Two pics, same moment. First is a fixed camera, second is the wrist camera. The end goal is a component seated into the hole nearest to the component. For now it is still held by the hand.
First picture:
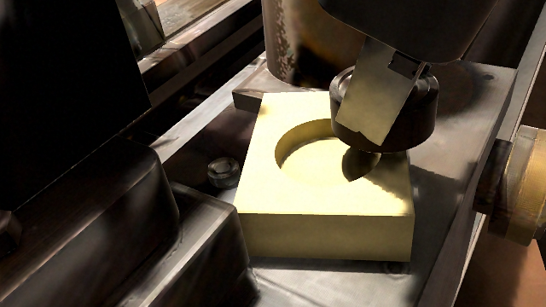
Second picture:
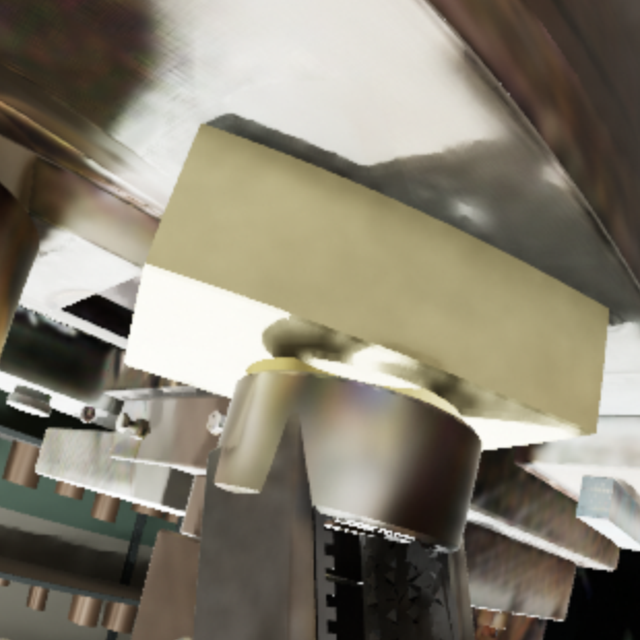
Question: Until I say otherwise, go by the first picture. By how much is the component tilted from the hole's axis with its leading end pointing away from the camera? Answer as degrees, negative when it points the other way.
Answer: -1
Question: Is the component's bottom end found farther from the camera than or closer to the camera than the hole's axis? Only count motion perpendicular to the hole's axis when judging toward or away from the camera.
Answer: farther
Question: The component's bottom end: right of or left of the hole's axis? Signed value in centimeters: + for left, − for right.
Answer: -2.7
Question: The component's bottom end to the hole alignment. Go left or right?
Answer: left
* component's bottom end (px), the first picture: (381, 123)
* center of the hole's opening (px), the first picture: (327, 149)
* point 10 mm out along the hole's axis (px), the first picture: (326, 133)
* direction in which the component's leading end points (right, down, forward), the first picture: [0.13, 0.77, 0.62]
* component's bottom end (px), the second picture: (359, 415)
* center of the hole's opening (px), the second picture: (352, 399)
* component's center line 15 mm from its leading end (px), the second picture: (340, 488)
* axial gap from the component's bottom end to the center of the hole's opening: 1.0 cm
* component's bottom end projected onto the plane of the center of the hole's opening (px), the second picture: (370, 367)
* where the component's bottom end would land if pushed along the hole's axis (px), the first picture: (381, 138)
